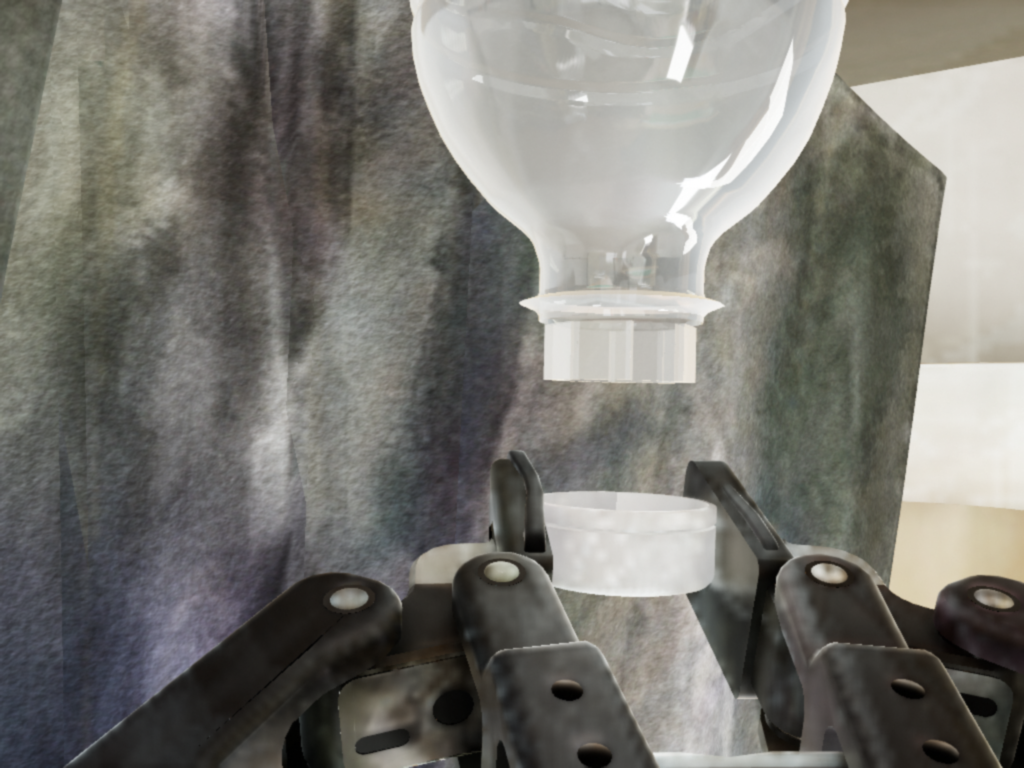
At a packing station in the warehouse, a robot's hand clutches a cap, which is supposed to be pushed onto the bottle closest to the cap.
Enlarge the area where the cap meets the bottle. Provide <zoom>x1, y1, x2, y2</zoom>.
<zoom>440, 360, 750, 670</zoom>
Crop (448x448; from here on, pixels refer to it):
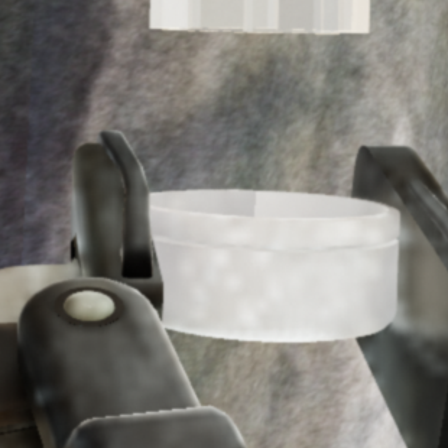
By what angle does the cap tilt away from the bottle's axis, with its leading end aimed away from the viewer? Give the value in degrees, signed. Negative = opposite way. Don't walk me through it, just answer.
-1
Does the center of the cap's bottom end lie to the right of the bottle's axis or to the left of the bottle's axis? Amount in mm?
Right, 1 mm
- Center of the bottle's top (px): (260, 31)
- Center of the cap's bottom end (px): (263, 203)
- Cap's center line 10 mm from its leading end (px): (260, 297)
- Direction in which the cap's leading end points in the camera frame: [0.03, -1.00, 0.01]
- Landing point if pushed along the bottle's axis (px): (266, 31)
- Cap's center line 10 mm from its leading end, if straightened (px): (261, 297)
